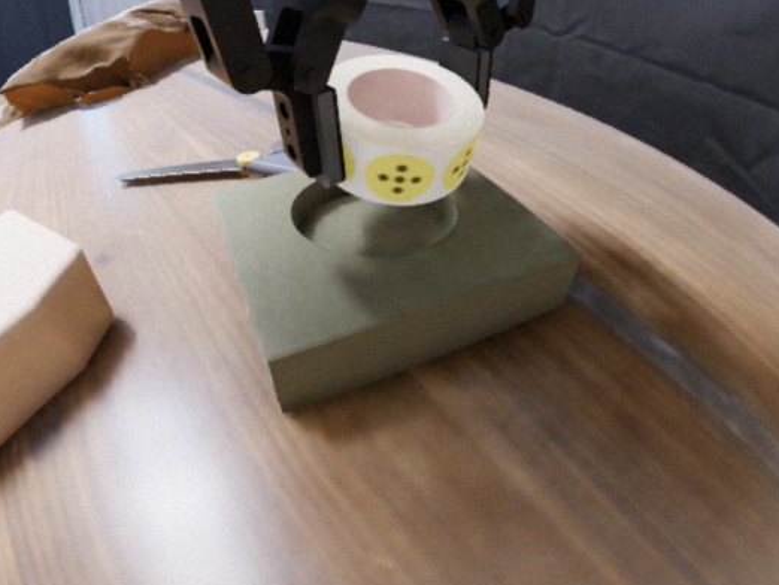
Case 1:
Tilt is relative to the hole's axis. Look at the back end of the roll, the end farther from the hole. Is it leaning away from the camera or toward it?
Toward it
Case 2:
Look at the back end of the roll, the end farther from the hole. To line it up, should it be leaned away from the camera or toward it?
Away
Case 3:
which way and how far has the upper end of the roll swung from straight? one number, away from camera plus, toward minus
-18°
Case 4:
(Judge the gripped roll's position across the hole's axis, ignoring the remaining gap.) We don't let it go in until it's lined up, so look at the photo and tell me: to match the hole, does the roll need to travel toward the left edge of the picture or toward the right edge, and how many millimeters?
Toward the left edge, 7 mm
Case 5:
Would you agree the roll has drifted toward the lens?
No
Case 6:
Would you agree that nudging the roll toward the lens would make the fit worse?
No
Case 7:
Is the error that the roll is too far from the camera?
Yes
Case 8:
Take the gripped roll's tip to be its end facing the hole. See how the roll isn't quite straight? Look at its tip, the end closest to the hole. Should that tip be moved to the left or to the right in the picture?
Right
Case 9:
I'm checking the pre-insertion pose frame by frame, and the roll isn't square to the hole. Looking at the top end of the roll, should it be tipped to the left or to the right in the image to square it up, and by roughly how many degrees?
To the left, about 5°
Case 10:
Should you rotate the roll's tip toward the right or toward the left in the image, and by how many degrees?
Toward the right, 5°
